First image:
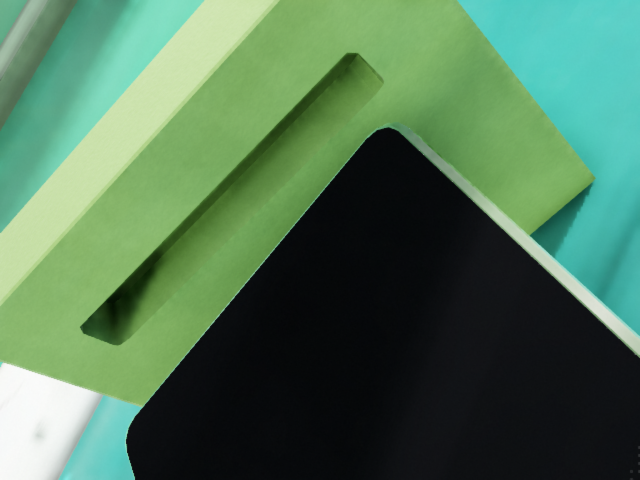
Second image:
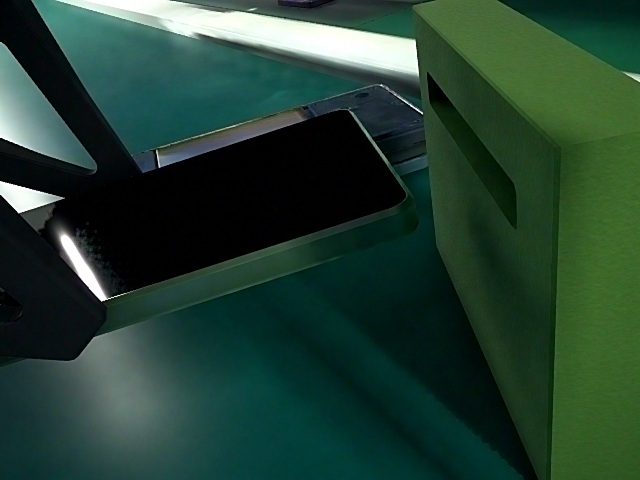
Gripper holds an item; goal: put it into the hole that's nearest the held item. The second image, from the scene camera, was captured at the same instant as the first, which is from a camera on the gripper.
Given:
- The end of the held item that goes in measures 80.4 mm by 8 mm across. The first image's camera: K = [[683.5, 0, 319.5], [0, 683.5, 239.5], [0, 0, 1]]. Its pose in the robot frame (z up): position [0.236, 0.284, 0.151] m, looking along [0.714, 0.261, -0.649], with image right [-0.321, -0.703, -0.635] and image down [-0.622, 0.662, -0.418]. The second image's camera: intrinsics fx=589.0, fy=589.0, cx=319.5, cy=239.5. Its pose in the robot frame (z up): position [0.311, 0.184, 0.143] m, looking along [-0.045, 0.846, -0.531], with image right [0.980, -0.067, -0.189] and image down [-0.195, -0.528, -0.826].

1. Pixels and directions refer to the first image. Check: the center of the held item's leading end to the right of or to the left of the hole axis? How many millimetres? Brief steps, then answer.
Leading end at [254, 288], hole at [224, 213]
Gap along the axis ≈ 22.8 mm
Pushed straight in, it lands at [226, 214]
Its miss has a component of 1.8 px to the right
Scale that way ≈ 4.85 px/mm
Offset = 1.8 / 4.85 = 0.4 mm
Answer: right, 0.4 mm
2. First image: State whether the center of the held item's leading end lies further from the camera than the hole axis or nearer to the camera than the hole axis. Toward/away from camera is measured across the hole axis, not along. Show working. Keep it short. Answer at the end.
The first image: leading end at [254, 288], hole at [224, 213]
The second image: leading end at [380, 154], hole at [462, 135]
Let g be the gap along the axis, d the offset away from the first image's camera, and s the offset to the right in the first image
s ≈ 0.4 mm
In the first image it looks 14.9 mm out along the axis: 0.63 g + 0.78 d = 14.9
In the second image it looks 22.3 mm out along the axis: 0.98 g + 0.18 d - 0.12 s = 22.3
Solving: g = 22.7 mm, d = 0.8 mm
Answer: further
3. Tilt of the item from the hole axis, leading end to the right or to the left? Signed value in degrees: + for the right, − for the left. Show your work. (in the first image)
Leading end at [254, 288]
30 mm back along its center line: [326, 412]
If it were straight, that would be at [303, 420]
The difference has a component of 24.3 px to the right
At about 6.55 px/mm, that's 24.3 / 6.55 = 3.7 mm
Its back end leans asin(3.7 / 30) = 7° that way, so its leading end points to the left
Answer: -7
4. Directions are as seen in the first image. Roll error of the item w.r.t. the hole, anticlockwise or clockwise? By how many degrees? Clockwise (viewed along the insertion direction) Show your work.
Across its leading end, its midline runs from [137, 428] to [389, 126]
Matched to the hole, that would run from [127, 426] to [397, 132]
So it's rolled about 4° anticlockwise
Answer: anticlockwise, 4°
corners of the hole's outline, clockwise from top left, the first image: [352, 47], [387, 82], [120, 347], [76, 330]
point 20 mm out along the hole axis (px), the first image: [247, 276]
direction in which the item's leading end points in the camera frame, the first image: [-0.44, -0.59, 0.68]
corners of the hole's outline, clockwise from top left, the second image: [426, 70], [516, 186], [516, 233], [429, 103]
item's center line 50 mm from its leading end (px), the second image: [206, 211]
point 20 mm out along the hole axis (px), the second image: [389, 150]
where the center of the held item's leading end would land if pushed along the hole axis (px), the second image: [462, 137]
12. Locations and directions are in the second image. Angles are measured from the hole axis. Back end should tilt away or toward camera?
away
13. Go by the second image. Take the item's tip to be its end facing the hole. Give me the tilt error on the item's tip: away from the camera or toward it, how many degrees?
Away from the camera, 3°
